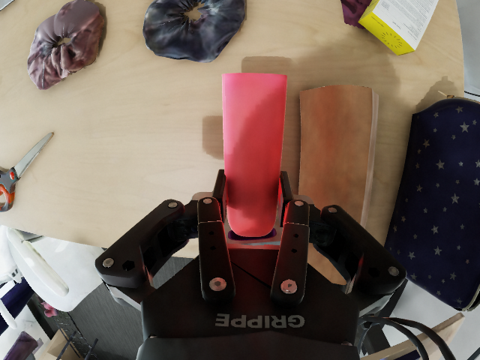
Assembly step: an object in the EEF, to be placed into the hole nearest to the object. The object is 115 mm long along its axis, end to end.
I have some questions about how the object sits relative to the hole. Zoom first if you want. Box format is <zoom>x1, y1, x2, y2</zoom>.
<zoom>140, 70, 360, 290</zoom>
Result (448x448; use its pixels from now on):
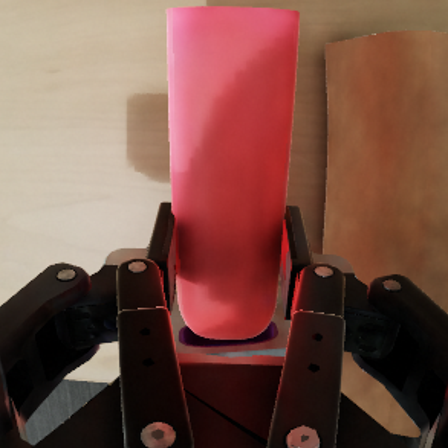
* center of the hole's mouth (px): (228, 332)
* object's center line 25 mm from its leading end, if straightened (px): (223, 273)

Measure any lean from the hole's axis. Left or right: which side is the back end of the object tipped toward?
Right
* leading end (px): (227, 332)
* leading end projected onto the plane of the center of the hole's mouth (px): (227, 340)
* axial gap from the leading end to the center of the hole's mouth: 3.6 mm
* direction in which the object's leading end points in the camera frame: [-0.01, 0.94, 0.34]

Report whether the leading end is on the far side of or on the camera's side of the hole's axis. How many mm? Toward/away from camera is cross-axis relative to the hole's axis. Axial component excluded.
6.5 mm to the camera's side

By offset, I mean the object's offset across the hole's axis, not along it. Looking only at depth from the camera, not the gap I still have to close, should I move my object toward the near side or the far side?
Toward the far side.

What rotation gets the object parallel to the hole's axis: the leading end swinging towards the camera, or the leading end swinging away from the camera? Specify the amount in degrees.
3° towards

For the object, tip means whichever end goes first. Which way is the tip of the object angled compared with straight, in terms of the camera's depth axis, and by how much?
Away from the camera, 3°
